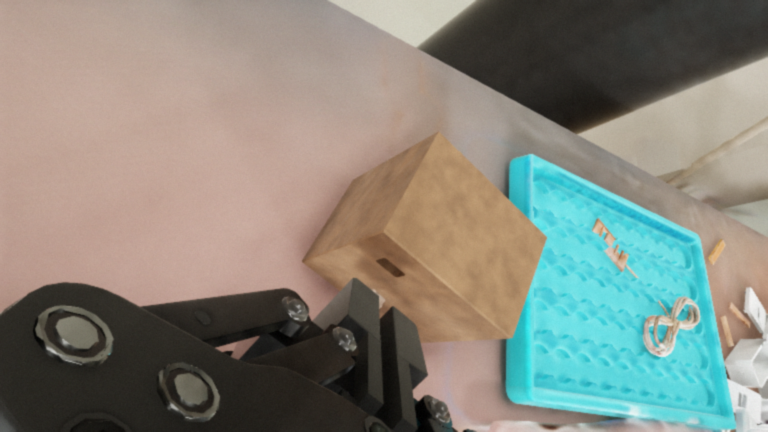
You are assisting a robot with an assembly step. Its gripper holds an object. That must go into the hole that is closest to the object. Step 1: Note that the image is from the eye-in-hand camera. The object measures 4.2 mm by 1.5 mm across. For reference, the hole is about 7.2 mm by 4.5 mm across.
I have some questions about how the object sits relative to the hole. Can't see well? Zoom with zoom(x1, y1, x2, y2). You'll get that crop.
zoom(340, 230, 440, 330)
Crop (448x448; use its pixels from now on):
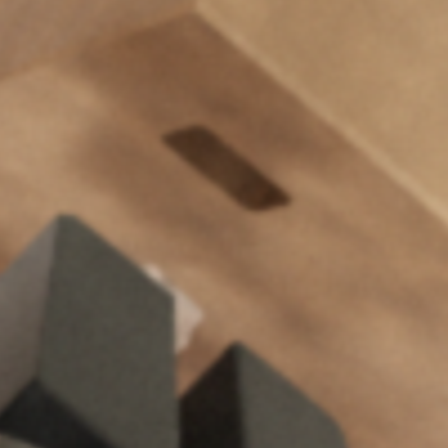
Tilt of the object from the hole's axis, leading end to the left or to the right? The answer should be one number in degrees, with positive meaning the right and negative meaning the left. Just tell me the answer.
5
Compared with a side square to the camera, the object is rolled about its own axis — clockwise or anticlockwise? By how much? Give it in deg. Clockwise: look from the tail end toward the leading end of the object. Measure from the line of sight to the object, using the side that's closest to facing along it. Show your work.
Across its leading end, its midline runs from [146, 262] to [199, 314]
Square to the camera, that would run from [139, 266] to [206, 310]
So it's rolled about 25° clockwise
Answer: clockwise, 25 degrees
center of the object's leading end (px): [172, 288]
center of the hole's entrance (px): [226, 169]
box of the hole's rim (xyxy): [155, 123, 297, 213]
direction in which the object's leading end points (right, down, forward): [0.50, -0.70, 0.50]
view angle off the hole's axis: 65 degrees
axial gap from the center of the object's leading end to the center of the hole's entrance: 7.5 mm
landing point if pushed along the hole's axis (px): [233, 173]
